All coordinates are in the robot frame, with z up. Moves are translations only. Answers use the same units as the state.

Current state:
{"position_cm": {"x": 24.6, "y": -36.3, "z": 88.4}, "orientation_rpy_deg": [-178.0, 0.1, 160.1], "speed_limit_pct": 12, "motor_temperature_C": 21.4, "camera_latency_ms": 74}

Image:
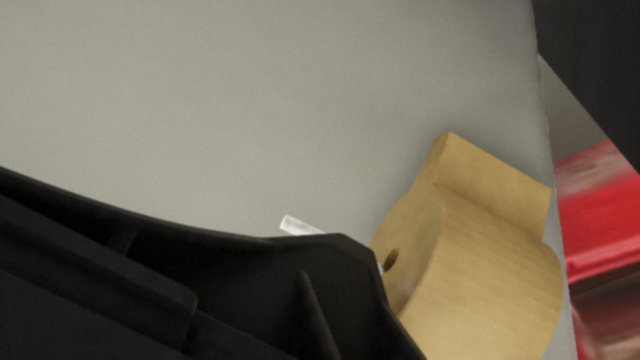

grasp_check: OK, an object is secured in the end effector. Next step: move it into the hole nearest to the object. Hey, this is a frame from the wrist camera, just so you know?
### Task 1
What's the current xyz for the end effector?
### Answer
{"x": 24.6, "y": -36.3, "z": 88.4}
